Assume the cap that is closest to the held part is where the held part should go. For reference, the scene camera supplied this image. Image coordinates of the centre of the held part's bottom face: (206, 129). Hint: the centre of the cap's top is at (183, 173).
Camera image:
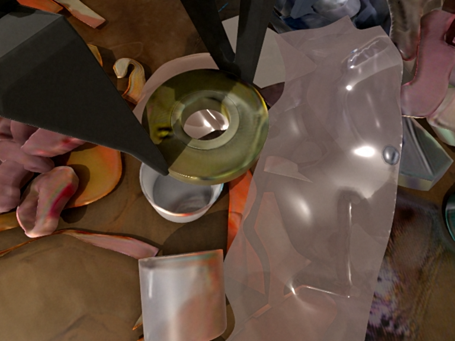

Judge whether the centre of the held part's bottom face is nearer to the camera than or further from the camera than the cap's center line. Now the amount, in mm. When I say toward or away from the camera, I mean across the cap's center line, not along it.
18 mm further

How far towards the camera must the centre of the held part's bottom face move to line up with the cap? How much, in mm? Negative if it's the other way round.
+18

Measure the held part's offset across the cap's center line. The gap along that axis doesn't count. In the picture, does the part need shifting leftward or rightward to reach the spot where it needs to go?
It needs shifting leftward.

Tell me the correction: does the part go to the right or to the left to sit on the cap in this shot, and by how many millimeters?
To the left, 9 millimeters

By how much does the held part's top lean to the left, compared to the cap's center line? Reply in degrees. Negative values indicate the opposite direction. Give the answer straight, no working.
+9

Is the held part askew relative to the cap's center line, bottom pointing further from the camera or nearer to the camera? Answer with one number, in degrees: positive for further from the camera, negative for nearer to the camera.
-1
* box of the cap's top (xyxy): [139, 136, 224, 215]
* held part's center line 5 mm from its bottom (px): (206, 123)
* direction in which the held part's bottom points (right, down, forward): [-0.01, 0.36, 0.93]
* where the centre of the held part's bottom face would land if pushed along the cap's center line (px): (203, 144)
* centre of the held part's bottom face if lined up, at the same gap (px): (183, 161)
